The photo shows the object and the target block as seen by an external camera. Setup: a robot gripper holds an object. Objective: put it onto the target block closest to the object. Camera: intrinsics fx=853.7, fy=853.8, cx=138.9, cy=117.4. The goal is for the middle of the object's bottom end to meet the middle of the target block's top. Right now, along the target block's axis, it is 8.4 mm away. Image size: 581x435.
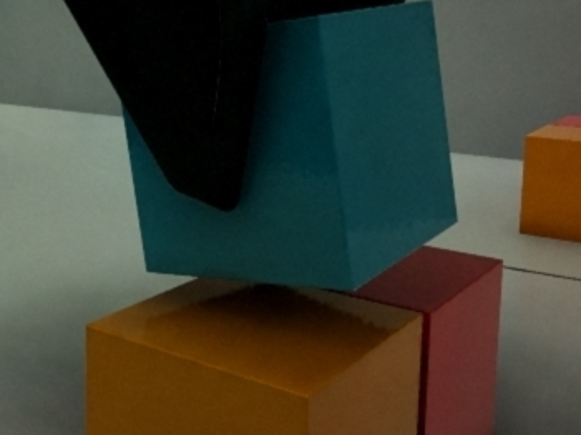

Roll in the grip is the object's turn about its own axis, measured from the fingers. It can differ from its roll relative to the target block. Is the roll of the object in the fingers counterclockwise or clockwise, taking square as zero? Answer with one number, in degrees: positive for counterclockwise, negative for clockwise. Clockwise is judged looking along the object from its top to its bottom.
-2
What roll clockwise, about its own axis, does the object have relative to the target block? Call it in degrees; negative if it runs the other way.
+2
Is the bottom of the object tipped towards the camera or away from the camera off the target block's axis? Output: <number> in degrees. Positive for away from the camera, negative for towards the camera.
-1
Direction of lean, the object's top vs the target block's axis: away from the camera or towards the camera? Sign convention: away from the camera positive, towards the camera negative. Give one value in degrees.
+1
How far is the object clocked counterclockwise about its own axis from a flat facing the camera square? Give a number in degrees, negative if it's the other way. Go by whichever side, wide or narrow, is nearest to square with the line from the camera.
-32
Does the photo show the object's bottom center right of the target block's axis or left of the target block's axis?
right
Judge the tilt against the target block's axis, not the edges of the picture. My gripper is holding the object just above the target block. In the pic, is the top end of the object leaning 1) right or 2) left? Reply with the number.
2
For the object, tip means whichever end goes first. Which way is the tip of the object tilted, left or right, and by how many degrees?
Right, 9 degrees
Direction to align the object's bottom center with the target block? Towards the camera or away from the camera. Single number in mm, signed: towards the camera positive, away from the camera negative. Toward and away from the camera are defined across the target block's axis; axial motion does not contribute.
+14
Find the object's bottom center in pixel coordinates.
x=303, y=247
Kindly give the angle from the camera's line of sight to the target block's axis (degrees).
69°
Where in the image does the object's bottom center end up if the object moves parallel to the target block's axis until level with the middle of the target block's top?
x=302, y=293
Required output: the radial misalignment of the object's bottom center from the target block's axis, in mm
15 mm
